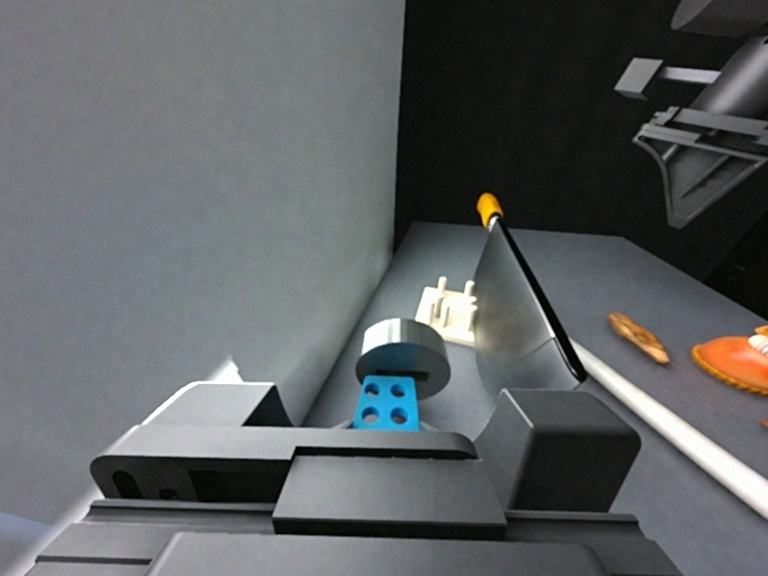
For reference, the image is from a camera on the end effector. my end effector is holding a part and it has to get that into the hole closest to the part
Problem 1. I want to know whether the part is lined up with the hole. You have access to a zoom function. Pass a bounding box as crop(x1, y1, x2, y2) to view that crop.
crop(310, 330, 470, 490)
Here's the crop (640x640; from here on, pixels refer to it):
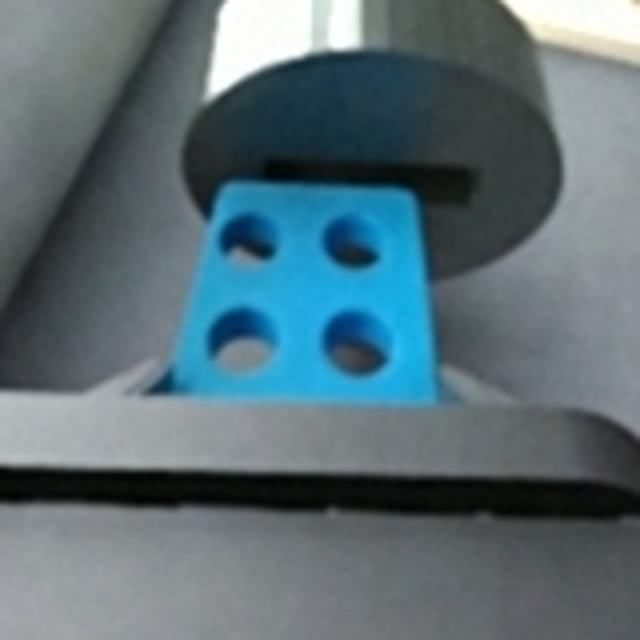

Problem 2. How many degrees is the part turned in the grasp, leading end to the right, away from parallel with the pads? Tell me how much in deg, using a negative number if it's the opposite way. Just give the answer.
2.6

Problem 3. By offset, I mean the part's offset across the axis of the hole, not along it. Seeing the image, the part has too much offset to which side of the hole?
The left

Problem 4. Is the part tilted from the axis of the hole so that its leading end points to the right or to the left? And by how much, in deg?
left, 0.1 degrees

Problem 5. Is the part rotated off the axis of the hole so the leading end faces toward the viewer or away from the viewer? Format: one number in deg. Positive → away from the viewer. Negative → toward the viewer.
8.2

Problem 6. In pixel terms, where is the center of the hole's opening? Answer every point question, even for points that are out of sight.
(369, 182)

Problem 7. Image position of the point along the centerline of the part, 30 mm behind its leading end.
(309, 339)

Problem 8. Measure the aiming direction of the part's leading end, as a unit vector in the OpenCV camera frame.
[0.06, -0.42, 0.90]

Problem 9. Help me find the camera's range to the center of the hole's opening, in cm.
19.6 cm

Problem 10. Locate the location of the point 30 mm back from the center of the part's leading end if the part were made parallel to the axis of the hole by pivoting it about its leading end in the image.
(309, 354)

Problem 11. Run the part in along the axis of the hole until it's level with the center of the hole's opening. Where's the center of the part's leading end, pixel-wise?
(317, 179)

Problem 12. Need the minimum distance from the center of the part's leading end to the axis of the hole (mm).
11 mm
